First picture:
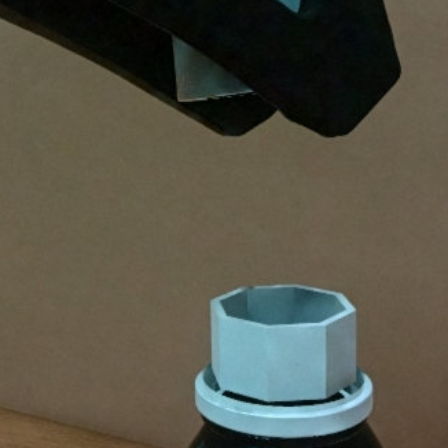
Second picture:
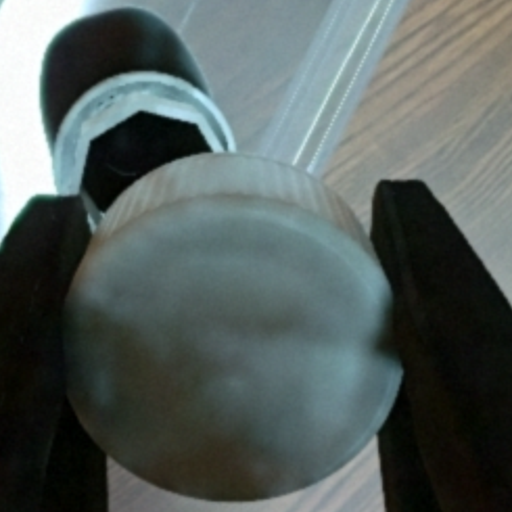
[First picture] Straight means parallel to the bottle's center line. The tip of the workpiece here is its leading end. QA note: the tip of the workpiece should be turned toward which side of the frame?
Left
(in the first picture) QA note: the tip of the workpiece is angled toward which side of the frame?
Right
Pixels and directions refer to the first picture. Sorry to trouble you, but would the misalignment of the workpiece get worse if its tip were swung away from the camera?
No
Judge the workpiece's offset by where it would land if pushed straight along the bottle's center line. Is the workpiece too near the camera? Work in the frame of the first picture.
Yes
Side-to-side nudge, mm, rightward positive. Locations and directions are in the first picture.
1 mm
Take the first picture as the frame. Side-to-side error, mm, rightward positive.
-1 mm
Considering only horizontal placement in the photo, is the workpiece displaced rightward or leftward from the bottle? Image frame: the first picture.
It's displaced leftward.
